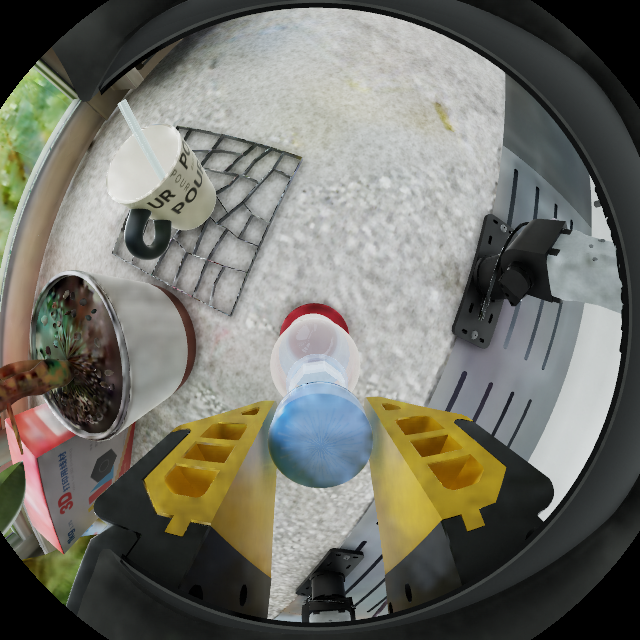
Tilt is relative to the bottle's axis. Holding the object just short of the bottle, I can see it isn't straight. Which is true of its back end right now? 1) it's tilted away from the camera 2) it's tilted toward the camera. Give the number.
2

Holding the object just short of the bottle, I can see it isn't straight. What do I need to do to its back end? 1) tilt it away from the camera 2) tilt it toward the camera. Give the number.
1

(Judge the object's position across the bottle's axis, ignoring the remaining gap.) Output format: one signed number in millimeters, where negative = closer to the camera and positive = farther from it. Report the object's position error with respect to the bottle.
1.8

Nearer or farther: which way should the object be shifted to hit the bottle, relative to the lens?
Nearer

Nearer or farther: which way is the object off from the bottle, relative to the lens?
Farther
